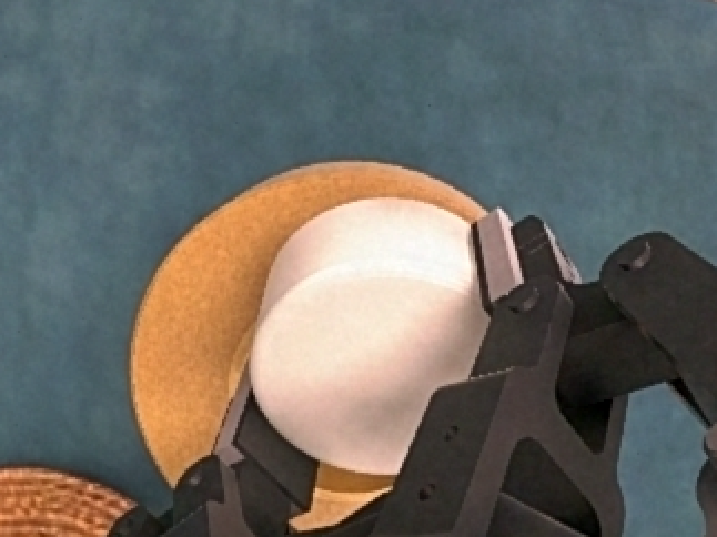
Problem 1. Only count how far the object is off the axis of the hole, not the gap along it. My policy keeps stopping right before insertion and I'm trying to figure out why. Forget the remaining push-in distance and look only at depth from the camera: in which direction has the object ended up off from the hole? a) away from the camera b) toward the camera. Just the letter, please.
b

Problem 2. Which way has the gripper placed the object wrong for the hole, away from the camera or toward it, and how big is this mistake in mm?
Toward the camera, 31 mm.

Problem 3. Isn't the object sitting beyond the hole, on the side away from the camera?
No

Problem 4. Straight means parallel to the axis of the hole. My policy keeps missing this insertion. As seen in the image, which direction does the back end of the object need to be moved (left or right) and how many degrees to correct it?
Left, 4 degrees

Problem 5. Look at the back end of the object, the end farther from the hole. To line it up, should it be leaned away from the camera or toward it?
Toward it

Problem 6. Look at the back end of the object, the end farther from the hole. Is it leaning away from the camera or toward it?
Away

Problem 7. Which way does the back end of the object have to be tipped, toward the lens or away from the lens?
Toward the lens

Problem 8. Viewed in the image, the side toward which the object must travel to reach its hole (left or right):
Left
